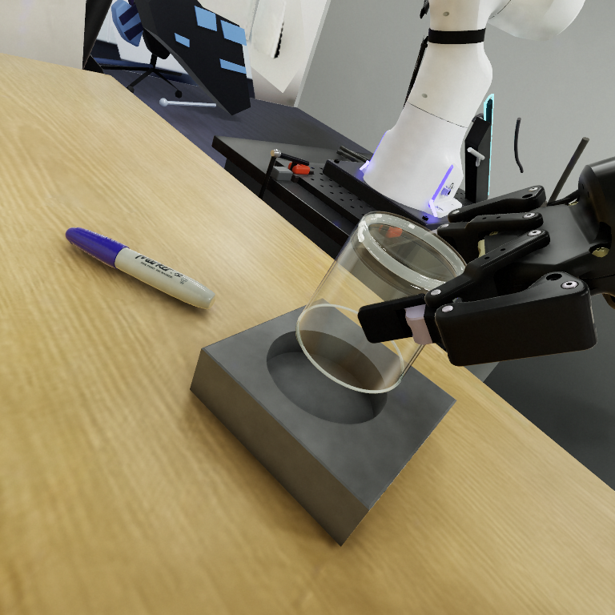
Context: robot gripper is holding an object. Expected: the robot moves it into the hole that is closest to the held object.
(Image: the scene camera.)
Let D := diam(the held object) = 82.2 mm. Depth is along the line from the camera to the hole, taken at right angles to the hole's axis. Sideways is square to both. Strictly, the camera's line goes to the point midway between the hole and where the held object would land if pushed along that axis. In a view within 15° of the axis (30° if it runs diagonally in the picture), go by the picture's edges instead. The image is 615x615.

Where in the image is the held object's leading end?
(350, 346)
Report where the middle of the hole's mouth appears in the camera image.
(328, 372)
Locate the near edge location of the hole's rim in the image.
(306, 413)
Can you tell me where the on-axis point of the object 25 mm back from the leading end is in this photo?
(366, 321)
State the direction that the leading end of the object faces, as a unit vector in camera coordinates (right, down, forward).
[-0.39, 0.73, 0.57]
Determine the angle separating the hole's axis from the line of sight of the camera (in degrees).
51.6
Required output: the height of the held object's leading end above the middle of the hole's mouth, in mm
14
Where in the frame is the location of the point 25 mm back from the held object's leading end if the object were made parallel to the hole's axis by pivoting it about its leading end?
(364, 319)
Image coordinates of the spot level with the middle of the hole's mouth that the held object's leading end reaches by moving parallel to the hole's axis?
(342, 361)
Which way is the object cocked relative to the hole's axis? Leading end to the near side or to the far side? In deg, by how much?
2.4° to the far side
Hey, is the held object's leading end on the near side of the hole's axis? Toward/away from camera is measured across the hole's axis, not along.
no
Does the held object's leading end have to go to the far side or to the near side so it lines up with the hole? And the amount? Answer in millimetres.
19 mm to the near side
